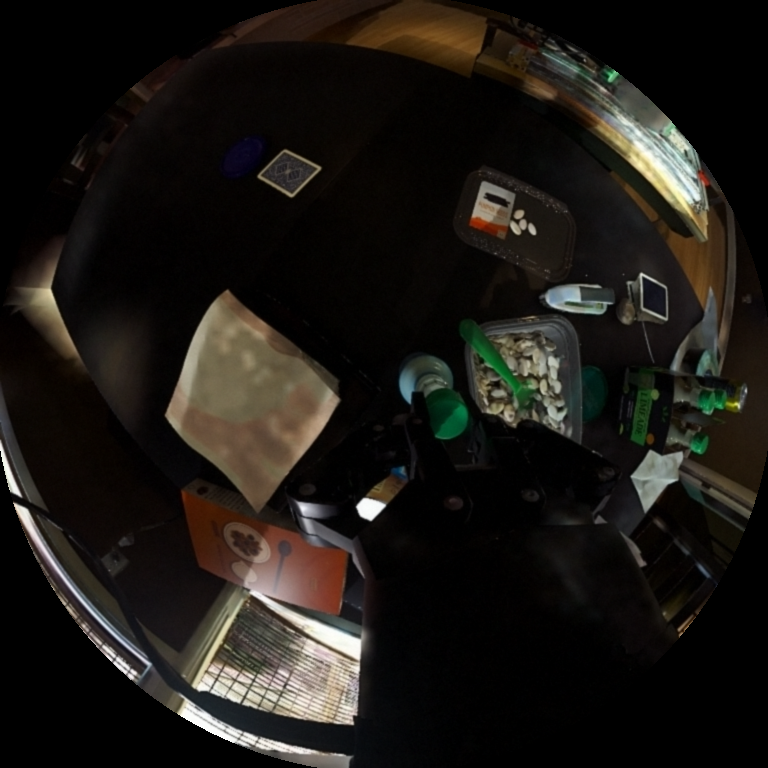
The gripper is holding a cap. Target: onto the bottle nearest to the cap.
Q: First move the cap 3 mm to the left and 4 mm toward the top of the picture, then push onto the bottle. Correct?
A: No. Swing the cap's back end 8.6 deg toward the top of the picture, pivoting on its leading end. Then make that move, and guide it straight on.
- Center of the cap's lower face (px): [442, 407]
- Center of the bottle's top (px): [437, 398]
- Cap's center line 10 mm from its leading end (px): [445, 413]
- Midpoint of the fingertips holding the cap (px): [439, 405]
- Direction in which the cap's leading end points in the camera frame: [0.03, -0.30, 0.95]
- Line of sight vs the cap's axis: 24.5 deg
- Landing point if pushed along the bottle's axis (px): [440, 404]
